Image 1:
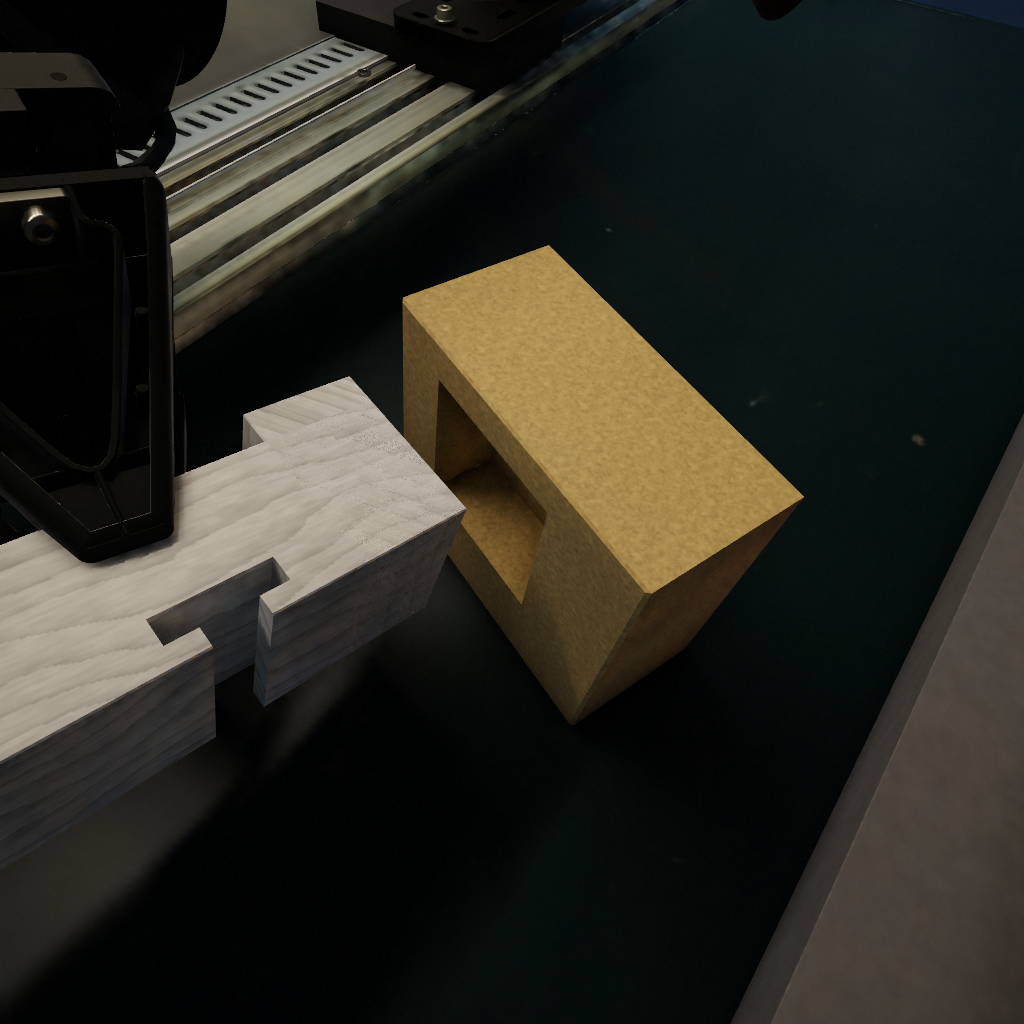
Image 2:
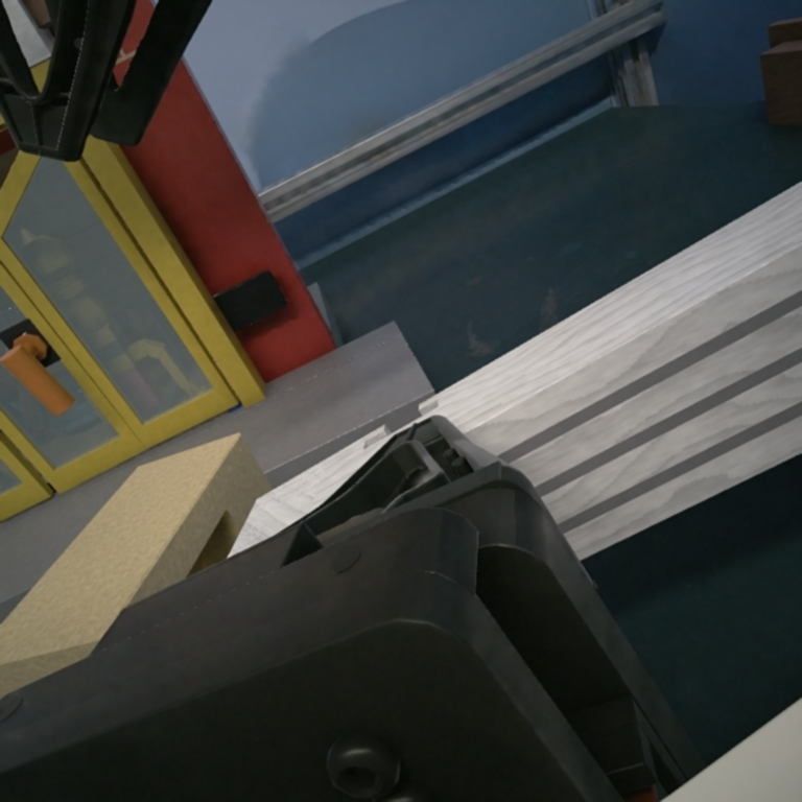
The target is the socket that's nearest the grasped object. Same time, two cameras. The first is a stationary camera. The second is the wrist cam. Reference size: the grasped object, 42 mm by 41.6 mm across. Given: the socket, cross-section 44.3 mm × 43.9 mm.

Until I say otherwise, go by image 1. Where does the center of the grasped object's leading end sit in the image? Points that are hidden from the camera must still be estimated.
x=389, y=497

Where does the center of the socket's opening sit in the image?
x=482, y=497

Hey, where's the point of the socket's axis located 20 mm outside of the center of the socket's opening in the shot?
x=412, y=532

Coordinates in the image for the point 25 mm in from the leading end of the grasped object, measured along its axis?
x=296, y=543

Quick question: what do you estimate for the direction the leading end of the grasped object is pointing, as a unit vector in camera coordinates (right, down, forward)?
[0.71, -0.41, 0.58]

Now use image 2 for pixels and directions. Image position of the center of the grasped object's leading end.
x=284, y=597

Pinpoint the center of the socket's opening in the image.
x=236, y=613

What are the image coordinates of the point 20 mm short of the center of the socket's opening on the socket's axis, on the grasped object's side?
x=296, y=598

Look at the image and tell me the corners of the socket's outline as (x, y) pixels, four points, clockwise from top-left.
x=226, y=508, x=291, y=612, x=248, y=731, x=163, y=615

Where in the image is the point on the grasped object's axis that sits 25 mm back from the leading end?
x=361, y=556

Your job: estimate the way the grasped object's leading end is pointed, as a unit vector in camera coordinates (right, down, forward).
[-0.84, 0.49, 0.23]

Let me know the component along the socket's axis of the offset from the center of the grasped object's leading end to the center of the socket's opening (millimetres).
22

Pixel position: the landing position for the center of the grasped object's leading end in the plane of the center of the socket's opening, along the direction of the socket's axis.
x=215, y=614

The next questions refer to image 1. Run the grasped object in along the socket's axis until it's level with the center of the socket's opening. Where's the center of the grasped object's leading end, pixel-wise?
x=468, y=460

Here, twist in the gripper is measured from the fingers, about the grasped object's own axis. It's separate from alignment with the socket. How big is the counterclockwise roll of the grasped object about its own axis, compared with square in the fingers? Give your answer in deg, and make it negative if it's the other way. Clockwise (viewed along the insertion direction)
-1

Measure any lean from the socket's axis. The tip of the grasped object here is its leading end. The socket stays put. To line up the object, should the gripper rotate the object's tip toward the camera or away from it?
Rotate the tip 12° toward the camera.

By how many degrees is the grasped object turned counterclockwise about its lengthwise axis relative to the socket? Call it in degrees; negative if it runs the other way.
-4

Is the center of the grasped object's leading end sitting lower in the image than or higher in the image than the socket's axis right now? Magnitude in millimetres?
10 mm higher

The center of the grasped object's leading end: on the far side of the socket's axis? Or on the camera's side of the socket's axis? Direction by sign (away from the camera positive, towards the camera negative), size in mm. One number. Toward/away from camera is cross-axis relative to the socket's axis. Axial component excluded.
-3

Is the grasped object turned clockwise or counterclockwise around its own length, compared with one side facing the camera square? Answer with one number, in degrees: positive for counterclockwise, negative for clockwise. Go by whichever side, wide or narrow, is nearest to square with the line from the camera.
+27
